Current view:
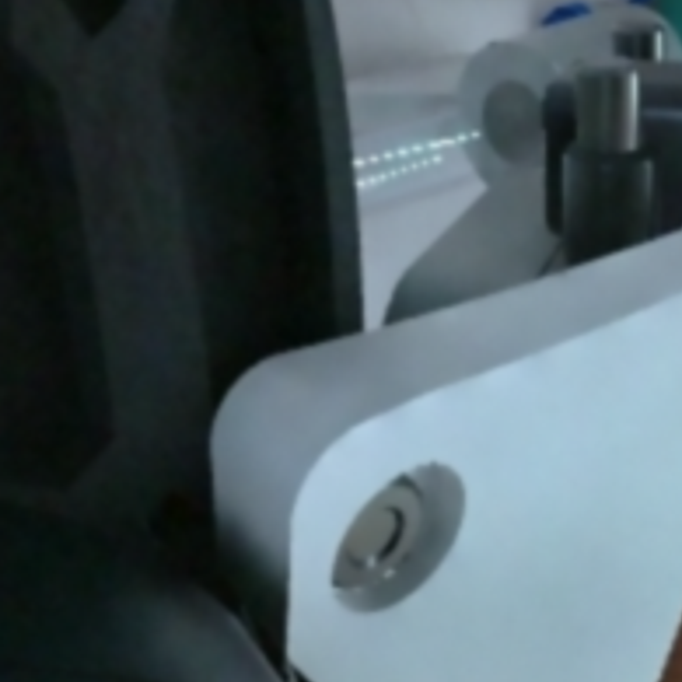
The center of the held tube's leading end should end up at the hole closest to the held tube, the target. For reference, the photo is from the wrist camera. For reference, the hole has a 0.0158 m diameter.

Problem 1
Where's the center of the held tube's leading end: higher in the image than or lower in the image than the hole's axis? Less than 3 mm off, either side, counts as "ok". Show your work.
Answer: Leading end at [458, 145], hole at [514, 123]
Gap along the axis ≈ 19.8 mm
Pushed straight in, it lands at [518, 121]
Its miss has a component of 0.3 px up in the image
Scale that way ≈ 5.53 px/mm
Offset = 0.3 / 5.53 = 0.1 mm
=> ok
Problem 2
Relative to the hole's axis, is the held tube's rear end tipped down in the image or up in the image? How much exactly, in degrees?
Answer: Up, 4°
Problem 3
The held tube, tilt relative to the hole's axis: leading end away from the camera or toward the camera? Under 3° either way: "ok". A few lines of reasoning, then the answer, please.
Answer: Leading end at [458, 145]
10 mm back along its center line: [414, 158]
If it were straight, that would be at [423, 159]
The difference has a component of 9.2 px away from the camera
At about 4.21 px/mm, that's 9.2 / 4.21 = 2.2 mm
Its rear end leans asin(2.2 / 10) = 13° that way, so its leading end points toward the camera
=> Toward
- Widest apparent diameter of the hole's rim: 87 px
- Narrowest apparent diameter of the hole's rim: 64 px
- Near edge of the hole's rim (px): [545, 110]
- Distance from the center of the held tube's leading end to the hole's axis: 1.1 mm
